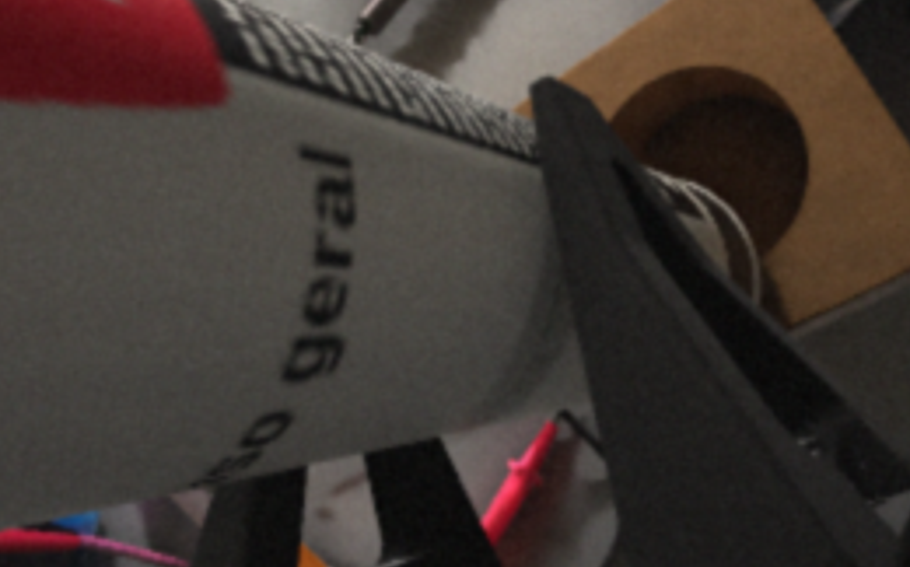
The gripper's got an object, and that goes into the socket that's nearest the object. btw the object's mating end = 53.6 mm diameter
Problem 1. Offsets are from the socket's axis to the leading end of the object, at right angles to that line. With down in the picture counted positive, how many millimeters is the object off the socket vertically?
30.3 mm
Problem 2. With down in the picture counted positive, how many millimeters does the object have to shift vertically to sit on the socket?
-30.3 mm
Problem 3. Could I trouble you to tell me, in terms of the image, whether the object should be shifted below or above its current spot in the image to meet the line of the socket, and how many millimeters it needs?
Above, 30.3 mm
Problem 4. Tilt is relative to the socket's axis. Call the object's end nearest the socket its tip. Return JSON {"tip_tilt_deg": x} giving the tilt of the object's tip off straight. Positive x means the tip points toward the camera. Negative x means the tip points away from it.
{"tip_tilt_deg": 3}
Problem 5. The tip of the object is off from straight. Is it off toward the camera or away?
toward
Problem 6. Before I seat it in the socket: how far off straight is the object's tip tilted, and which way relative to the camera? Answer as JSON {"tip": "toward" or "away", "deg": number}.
{"tip": "toward", "deg": 3}
